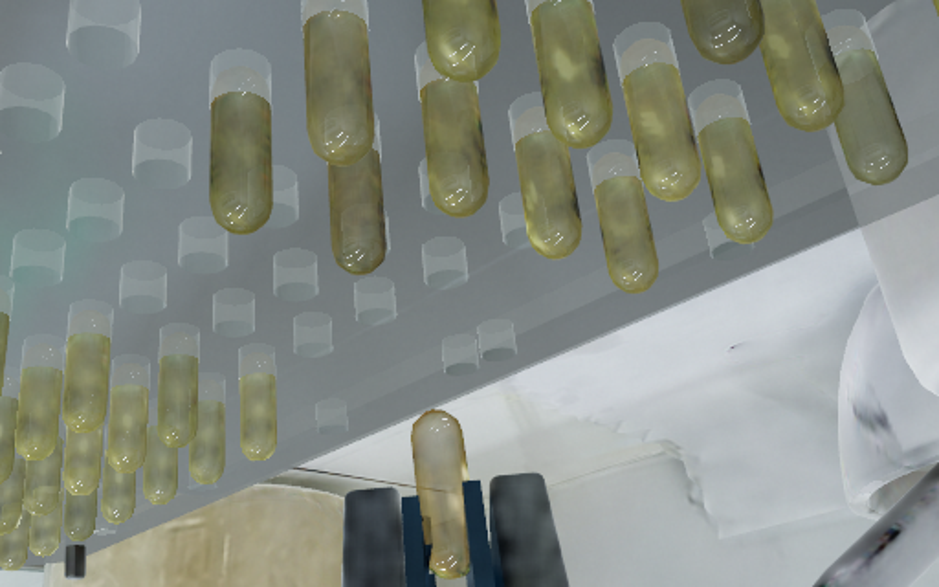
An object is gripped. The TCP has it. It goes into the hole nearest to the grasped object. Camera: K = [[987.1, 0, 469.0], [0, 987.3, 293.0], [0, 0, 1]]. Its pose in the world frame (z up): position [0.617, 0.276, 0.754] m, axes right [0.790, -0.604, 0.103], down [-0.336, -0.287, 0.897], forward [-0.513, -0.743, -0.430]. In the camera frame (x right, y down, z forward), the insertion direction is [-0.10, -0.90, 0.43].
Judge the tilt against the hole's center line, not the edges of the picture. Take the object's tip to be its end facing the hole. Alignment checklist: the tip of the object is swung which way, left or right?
left
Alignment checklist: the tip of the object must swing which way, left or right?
right
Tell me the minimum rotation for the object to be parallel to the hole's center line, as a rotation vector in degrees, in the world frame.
[3, -4, 0]
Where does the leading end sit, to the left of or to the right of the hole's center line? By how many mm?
4.2 mm left
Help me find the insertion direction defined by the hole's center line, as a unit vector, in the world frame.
[0.00, 0.00, -1.00]
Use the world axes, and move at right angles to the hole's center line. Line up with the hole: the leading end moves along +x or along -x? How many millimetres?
5.1 mm +x
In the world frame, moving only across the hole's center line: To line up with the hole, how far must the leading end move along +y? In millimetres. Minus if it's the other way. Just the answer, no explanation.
-0.2
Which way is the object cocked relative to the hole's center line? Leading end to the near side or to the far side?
far side
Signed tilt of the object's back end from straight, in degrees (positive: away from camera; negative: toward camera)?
-5°
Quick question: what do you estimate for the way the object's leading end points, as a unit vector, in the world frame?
[-0.08, -0.05, -1.00]
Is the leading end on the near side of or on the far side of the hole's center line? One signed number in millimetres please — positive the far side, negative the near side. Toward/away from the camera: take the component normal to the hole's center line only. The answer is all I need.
2.9
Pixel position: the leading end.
(433, 411)
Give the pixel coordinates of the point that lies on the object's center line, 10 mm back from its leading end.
(443, 493)
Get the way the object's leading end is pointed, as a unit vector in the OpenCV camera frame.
[-0.13, -0.85, 0.50]
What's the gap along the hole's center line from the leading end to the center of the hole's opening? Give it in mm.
26.3 mm
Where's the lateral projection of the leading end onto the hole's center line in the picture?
(468, 399)
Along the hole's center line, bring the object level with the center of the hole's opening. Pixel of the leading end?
(415, 216)
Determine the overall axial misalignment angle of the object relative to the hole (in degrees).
5
